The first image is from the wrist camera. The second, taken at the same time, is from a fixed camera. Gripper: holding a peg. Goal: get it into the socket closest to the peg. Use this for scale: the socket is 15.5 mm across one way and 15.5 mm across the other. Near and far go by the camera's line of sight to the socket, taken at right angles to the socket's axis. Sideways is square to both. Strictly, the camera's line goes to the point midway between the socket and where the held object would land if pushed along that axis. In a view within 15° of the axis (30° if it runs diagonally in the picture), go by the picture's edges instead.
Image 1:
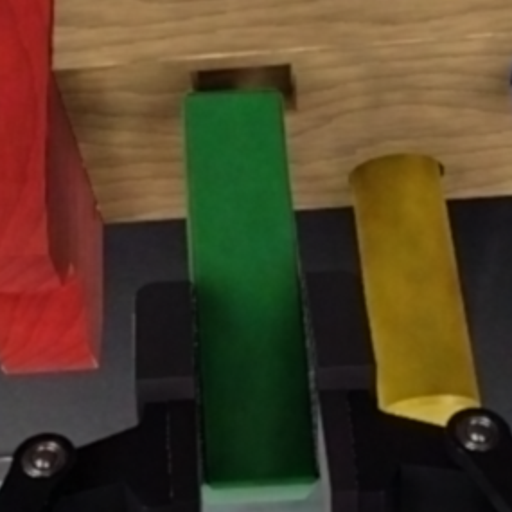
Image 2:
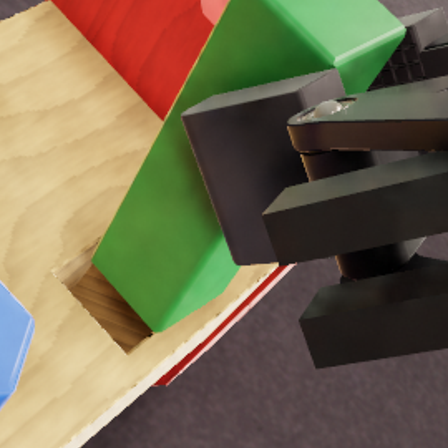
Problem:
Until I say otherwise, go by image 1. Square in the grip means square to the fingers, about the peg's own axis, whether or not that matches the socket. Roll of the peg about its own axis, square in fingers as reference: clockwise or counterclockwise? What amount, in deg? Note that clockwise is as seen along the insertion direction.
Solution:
Clockwise, 3 degrees
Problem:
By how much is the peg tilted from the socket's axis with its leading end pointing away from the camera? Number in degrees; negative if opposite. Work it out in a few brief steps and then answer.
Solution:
If it were straight, the peg would be seen about 62° from end-on
It's seen about 68° from end-on
Its rear end leans 68 - 62 = 6° farther from the camera, so its leading end points closer to the camera
=> -6
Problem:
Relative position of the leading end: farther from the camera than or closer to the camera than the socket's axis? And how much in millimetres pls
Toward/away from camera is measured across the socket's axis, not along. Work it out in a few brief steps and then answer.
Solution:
Image 1: leading end at x=230, y=107, socket at x=244, y=92
Image 2: leading end at x=155, y=277, socket at x=125, y=285
Let g be the gap along the axis, d the offset away from image 1's camera, and s the offset to the right in image 1
s ≈ -2.4 mm
In image 1 it looks 2.0 mm out along the axis: 0.88 g + 0.47 d = 2.0
In image 2 it looks 2.7 mm across the axis (right is positive): -0.98 d - 0.21 s = 2.7
Solving: g = 3.5 mm, d = -2.2 mm
=> Closer, 2.2 mm
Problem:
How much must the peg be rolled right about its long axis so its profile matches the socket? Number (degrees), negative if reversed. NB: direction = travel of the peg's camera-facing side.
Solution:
-5
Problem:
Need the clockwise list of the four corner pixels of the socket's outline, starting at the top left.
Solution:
x=191, y=72, x=292, y=64, x=295, y=112, x=199, y=119
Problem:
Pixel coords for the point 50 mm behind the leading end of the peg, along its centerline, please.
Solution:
x=257, y=461
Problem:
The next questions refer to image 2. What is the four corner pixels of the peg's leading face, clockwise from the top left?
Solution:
x=85, y=260, x=157, y=221, x=224, y=294, x=154, y=339
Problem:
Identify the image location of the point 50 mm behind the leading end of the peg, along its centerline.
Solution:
x=312, y=26
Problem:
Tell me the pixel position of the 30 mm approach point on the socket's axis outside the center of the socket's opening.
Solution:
x=222, y=169
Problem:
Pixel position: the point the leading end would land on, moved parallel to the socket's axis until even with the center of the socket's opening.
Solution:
x=145, y=289
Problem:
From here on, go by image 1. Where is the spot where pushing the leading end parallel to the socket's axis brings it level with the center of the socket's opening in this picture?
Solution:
x=229, y=86
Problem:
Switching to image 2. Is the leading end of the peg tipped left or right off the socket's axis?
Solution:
Right
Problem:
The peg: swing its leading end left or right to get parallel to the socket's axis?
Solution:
Left
